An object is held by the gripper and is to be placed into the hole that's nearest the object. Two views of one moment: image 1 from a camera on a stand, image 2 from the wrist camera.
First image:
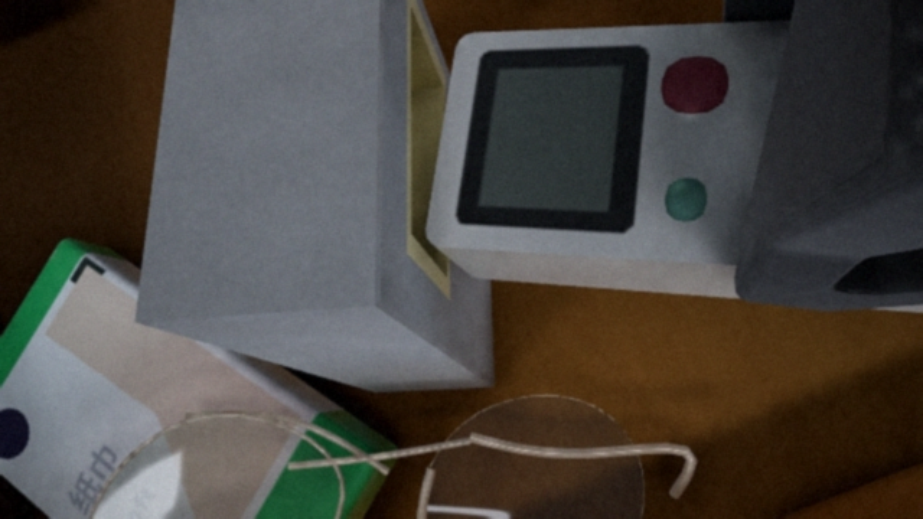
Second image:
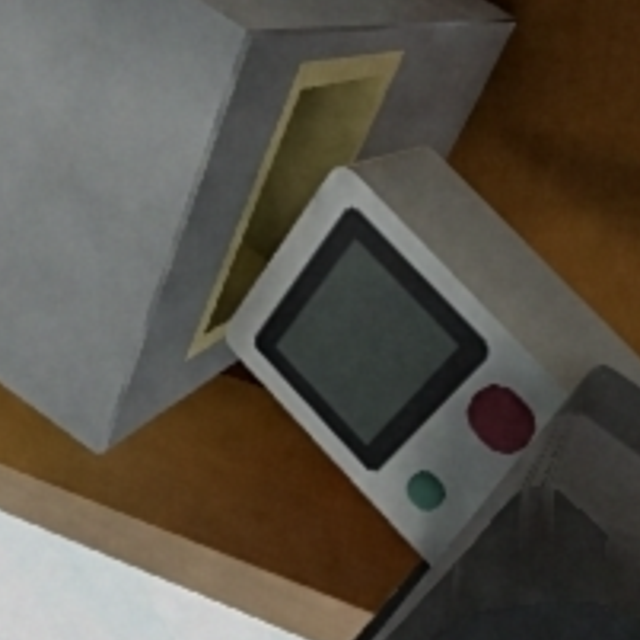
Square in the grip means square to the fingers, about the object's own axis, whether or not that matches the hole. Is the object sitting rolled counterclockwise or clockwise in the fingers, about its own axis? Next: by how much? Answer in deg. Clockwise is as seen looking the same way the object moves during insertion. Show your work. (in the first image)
Across its leading end, its midline runs from (445, 260) to (475, 69)
Square in the fingers, that would run from (441, 256) to (478, 76)
So it's rolled about 8° counterclockwise
So: counterclockwise, 8°
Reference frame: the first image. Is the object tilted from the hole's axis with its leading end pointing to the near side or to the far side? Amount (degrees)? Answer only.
far side, 10°
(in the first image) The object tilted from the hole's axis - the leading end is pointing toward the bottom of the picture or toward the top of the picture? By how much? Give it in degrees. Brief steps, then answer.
Leading end at (461, 161)
50 mm back along its center line: (745, 168)
If it were straight, that would be at (737, 132)
The difference has a component of 34.8 px toward the bottom of the picture
At about 5.88 px/mm, that's 34.8 / 5.88 = 5.9 mm
Its tail end leans asin(5.9 / 50) = 7° that way, so its leading end points toward the top of the picture
So: up, 7°
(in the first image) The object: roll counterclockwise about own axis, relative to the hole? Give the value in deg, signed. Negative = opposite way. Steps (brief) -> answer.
Across its leading end, its midline runs from (445, 260) to (475, 69)
Matched to the hole, that would run from (444, 259) to (476, 71)
So it's rolled about 2° counterclockwise
So: +2
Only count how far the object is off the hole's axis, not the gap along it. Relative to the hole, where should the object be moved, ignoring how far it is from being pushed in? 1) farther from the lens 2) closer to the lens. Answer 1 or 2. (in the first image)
1
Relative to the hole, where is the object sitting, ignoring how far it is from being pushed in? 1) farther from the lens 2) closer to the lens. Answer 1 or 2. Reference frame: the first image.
2
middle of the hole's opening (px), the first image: (430, 149)
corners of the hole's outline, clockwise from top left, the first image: (411, 6), (443, 87), (447, 277), (411, 234)
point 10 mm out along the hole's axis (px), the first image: (481, 143)
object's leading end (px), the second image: (321, 236)
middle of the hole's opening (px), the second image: (298, 201)
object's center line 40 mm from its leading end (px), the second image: (491, 414)
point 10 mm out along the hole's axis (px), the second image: (348, 234)
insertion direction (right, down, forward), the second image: [-0.83, -0.54, 0.11]
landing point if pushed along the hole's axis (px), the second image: (292, 217)
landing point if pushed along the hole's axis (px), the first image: (430, 165)
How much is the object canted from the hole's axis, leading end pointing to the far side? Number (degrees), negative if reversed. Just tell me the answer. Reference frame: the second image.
0
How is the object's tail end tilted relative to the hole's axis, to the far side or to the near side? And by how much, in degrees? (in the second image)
0°
